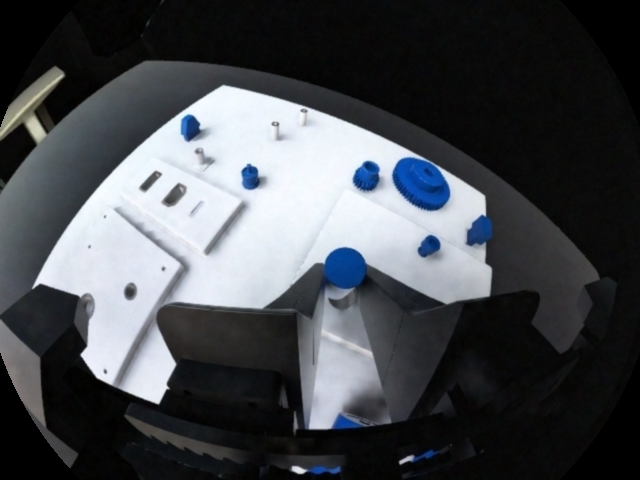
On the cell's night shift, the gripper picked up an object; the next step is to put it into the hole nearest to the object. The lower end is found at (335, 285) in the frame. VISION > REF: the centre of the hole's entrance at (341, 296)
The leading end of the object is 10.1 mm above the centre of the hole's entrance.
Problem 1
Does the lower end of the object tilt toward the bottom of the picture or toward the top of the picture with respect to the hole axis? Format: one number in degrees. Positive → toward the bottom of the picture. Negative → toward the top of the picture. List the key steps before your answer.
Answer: Lower end at (335, 285)
30 mm back along its center line: (340, 276)
If it were straight, that would be at (349, 267)
The difference has a component of 9.2 px toward the bottom of the picture
At about 2.06 px/mm, that's 9.2 / 2.06 = 4.5 mm
Its upper end leans asin(4.5 / 30) = 9° that way, so its lower end points toward the top of the picture
=> -9
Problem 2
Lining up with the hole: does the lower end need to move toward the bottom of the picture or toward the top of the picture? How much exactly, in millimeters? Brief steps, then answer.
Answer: Lower end at (335, 285), hole at (341, 296)
Gap along the axis ≈ 10.1 mm
Pushed straight in, it lands at (332, 290)
Its miss has a component of 5.5 px toward the top of the picture
Scale that way ≈ 1.56 px/mm
Offset = 5.5 / 1.56 = 3.5 mm
=> Down, 3.5 mm
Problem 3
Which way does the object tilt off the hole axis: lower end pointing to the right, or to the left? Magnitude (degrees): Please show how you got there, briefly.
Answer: Lower end at (335, 285)
30 mm back along its center line: (340, 276)
If it were straight, that would be at (349, 267)
The difference has a component of 8.6 px to the left
At about 2.13 px/mm, that's 8.6 / 2.13 = 4.0 mm
Its upper end leans asin(4.0 / 30) = 8° that way, so its lower end points to the right
=> Right, 8°
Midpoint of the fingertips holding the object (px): (336, 273)
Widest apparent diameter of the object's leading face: 28 px
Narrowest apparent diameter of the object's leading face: 27 px
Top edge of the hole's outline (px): (341, 283)
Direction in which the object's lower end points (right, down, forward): [-0.01, 0.33, 0.94]
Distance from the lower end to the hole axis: 6.7 mm
